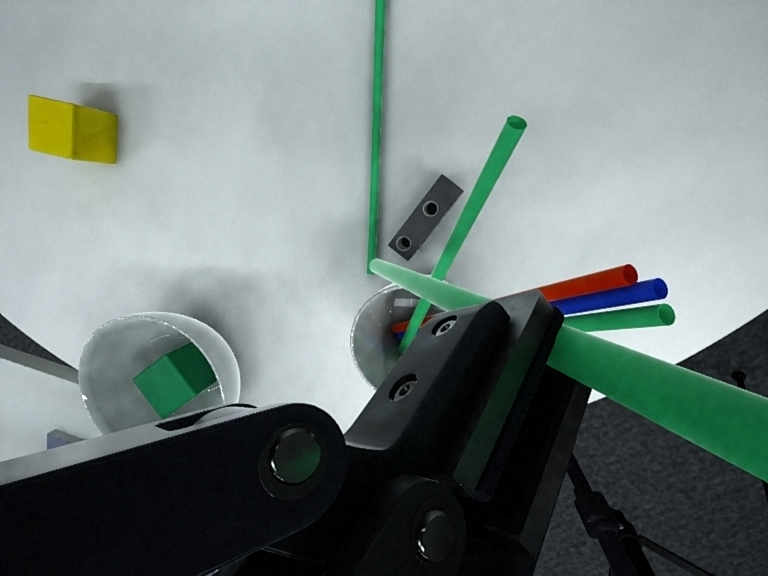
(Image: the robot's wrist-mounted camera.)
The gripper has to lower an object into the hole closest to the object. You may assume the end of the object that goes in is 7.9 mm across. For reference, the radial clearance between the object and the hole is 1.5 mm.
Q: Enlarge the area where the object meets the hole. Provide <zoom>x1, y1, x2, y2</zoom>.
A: <zoom>330, 200, 430, 300</zoom>
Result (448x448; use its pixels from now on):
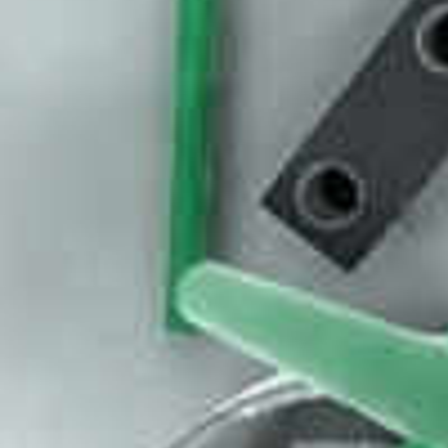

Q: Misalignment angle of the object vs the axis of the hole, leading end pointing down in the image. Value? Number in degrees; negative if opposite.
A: 3
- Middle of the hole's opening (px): [330, 196]
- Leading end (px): [206, 293]
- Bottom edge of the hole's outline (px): [329, 225]
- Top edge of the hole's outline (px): [330, 166]
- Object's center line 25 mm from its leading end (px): [256, 315]
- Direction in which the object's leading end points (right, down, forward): [-0.24, -0.15, 0.96]

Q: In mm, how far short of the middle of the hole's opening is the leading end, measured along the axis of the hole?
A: Unclear from nearly end-on: probably 85 to 119 mm. A side view would settle it.
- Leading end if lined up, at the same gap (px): [191, 285]
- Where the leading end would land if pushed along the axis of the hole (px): [340, 201]
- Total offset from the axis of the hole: 2.2 mm
